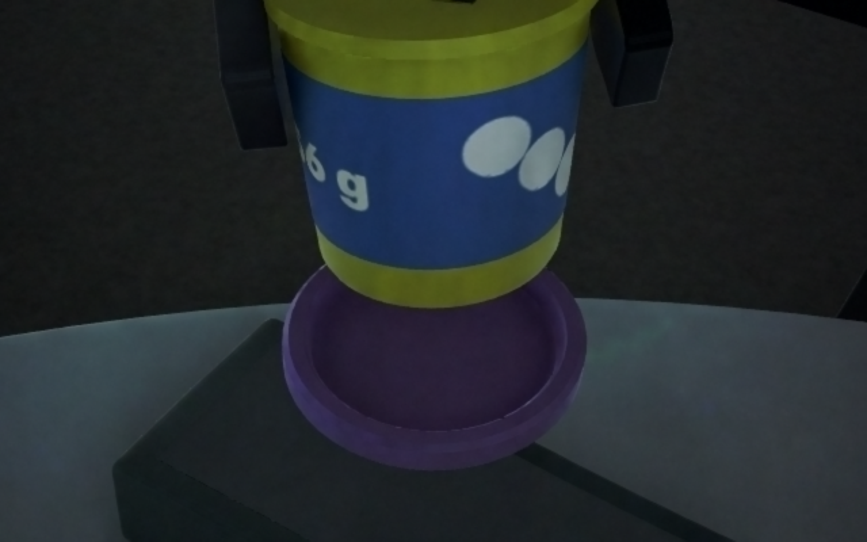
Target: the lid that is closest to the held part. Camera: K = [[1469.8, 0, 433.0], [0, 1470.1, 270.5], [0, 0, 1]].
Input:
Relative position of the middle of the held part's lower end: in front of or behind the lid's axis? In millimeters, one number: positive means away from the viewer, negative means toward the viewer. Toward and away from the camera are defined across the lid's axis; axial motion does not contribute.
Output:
-0.6

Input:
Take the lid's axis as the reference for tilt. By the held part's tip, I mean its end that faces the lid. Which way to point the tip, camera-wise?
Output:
Away from the camera.

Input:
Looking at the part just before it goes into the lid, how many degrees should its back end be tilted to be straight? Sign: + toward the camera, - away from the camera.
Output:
+9°

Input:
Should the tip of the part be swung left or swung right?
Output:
It should be swung left.

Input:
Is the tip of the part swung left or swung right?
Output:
It's swung right.

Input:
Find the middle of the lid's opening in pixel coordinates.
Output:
(434, 329)

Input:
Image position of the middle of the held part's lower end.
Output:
(440, 240)

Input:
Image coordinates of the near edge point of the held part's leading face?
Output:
(435, 312)

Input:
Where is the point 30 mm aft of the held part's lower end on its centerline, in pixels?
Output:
(432, 68)

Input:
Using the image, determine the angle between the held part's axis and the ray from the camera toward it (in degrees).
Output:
56°

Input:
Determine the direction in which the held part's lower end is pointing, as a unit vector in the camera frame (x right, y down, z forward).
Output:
[0.04, 0.82, 0.57]

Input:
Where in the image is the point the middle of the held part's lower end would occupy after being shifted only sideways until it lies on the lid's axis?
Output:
(438, 237)

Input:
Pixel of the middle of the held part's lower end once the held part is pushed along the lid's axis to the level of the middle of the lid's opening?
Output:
(436, 331)
